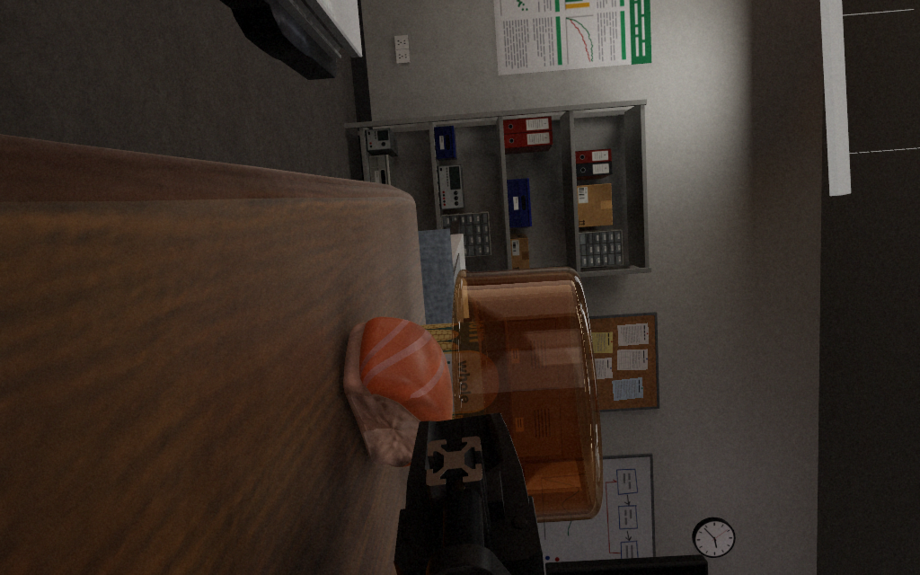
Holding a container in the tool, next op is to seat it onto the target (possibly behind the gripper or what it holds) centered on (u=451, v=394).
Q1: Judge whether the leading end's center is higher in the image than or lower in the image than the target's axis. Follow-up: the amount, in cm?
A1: 0.04 cm lower
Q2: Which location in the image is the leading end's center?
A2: (471, 394)
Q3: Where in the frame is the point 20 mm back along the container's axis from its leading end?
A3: (530, 391)
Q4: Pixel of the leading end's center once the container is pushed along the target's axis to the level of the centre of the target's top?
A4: (451, 395)
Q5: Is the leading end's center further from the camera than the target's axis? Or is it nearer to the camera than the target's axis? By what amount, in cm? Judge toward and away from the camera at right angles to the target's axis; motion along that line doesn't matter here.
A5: Hard to tell from this view: probably between 1.30 cm nearer and 1.00 cm further. I'd look again from closer, or from another side.
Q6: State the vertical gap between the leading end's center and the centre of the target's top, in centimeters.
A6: 0.67
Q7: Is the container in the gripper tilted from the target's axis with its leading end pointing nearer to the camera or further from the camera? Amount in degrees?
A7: 5° further
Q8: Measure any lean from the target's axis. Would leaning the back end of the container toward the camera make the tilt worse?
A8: Yes
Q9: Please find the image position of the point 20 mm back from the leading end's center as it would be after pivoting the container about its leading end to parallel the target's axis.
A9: (530, 390)
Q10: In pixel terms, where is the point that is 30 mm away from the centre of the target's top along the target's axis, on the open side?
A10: (539, 389)
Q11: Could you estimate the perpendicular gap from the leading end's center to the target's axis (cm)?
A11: 0.23
